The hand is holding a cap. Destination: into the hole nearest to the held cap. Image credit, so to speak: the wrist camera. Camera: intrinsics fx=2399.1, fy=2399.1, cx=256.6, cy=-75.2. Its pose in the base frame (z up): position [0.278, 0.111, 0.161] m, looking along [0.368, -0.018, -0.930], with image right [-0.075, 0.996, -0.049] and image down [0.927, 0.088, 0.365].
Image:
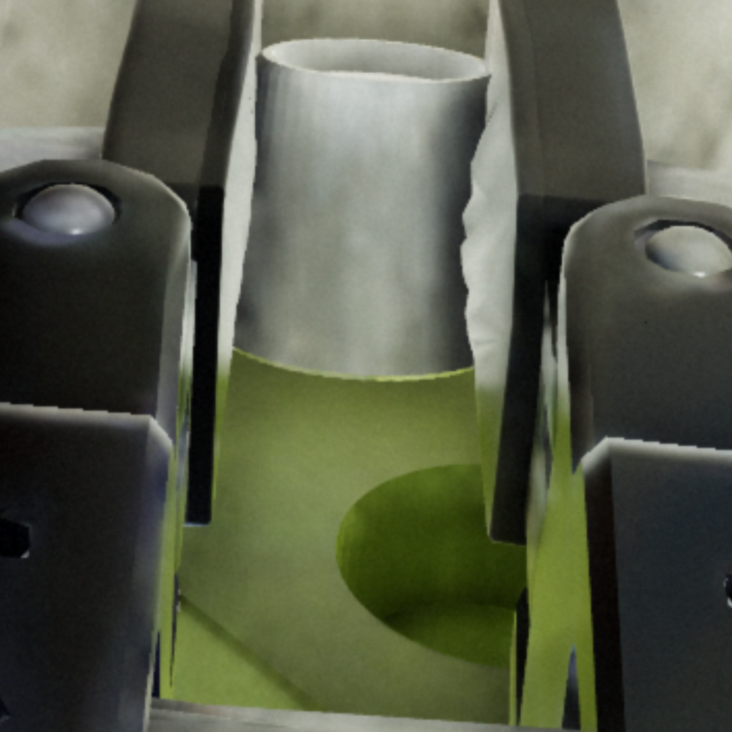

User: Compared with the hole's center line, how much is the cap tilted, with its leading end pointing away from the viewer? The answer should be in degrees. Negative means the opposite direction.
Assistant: -15
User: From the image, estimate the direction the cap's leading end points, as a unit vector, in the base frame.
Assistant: [0.97, 0.03, 0.26]
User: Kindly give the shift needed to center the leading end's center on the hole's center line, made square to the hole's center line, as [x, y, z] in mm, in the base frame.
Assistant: [0.0, 9.7, 10.5]
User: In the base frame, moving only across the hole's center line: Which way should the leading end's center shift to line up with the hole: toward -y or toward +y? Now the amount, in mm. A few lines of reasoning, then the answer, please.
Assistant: Move to the right ≈ 10.6 mm, along [0.00, 1.00, 0.08]
Move away from the viewer ≈ -9.7 mm, along [0.00, 0.08, -1.00]
y: 10.6 × 1.0 + -9.7 × 0.08 = 9.8 mm
Answer: 9.8 mm +y
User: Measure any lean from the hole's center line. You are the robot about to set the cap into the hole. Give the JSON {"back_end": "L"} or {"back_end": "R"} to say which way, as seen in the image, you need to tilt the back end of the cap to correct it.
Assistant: {"back_end": "R"}
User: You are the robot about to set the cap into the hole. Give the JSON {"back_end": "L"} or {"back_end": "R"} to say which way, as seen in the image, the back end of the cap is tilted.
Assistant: {"back_end": "L"}
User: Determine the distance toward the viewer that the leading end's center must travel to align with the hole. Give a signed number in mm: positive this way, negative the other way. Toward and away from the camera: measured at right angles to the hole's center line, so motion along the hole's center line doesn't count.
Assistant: 9.7
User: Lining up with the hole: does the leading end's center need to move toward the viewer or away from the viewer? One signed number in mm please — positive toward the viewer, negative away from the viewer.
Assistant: 9.7
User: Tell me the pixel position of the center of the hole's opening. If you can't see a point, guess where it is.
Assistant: (503, 561)
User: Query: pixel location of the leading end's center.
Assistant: (356, 340)
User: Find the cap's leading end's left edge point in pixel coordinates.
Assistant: (212, 327)
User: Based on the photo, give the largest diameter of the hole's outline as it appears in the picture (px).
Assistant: 341
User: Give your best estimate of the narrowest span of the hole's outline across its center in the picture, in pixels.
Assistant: 200
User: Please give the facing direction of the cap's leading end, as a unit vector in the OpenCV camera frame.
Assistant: [-0.06, 0.99, 0.12]
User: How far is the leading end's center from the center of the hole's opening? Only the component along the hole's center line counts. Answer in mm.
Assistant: 7.9 mm
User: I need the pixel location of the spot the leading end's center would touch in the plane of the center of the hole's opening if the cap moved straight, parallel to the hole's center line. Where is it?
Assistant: (345, 446)
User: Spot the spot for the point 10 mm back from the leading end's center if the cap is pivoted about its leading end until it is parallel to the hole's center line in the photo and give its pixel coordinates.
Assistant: (370, 200)
